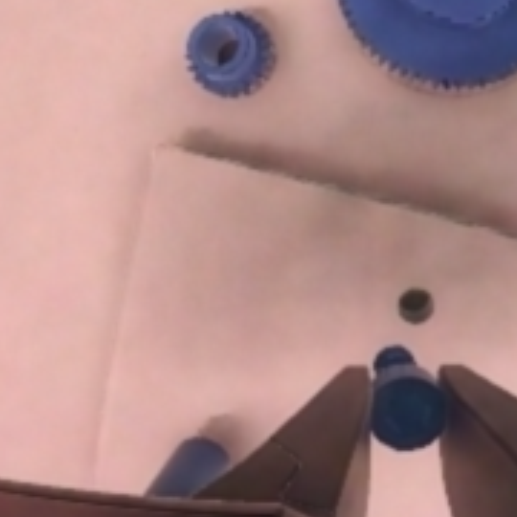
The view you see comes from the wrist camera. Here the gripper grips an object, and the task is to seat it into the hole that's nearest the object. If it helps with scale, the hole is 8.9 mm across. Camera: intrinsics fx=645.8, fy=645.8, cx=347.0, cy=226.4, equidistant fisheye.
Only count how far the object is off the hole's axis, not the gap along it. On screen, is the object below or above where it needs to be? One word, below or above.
below

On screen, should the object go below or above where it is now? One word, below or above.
above

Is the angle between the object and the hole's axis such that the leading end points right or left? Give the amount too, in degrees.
Left, 3.7°

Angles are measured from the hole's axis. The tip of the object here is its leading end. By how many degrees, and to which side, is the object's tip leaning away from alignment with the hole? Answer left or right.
3.7 degrees, left
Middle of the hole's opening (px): (416, 306)
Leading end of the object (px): (393, 364)
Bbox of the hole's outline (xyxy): [397, 288, 434, 323]
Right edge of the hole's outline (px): (434, 306)
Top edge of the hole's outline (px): (416, 288)
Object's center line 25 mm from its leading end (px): (406, 409)
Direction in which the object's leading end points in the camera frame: [-0.01, -0.08, 1.00]

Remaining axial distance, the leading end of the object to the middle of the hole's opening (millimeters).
Hard to tell from nearly end-on: about 25 to 42 mm. A side view would help.
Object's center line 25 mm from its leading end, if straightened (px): (396, 410)
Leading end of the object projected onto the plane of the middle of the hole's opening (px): (391, 323)
